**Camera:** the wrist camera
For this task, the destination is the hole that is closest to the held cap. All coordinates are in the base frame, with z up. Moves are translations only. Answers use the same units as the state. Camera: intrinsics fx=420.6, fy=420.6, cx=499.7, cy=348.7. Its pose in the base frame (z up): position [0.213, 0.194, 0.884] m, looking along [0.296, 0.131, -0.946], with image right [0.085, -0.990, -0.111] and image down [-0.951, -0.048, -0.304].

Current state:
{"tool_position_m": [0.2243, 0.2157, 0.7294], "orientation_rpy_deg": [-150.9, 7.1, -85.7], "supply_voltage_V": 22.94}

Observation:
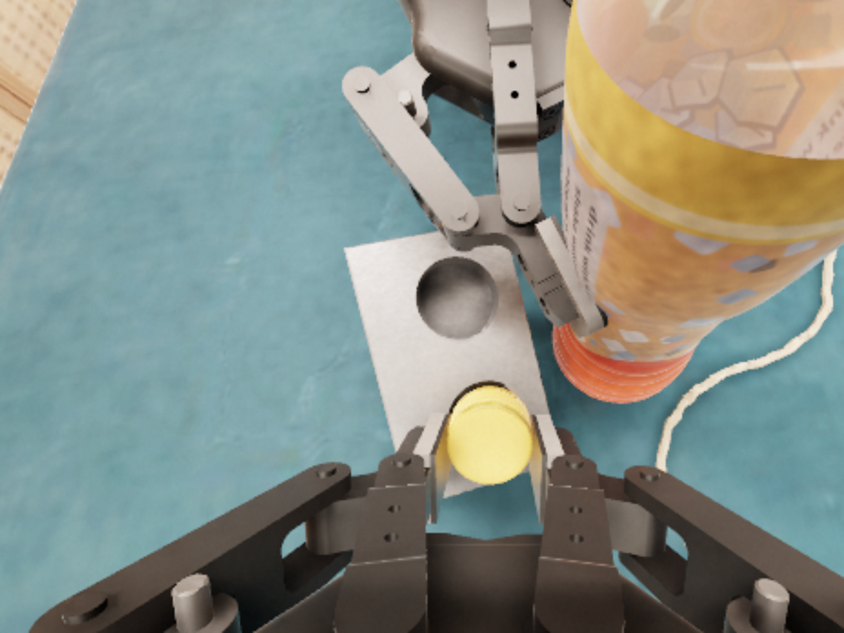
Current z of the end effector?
0.7294
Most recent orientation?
[-150.9, 7.1, -85.7]
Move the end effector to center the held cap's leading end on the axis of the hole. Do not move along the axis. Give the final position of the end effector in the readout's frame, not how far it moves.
[0.2243, 0.2151, 0.7292]
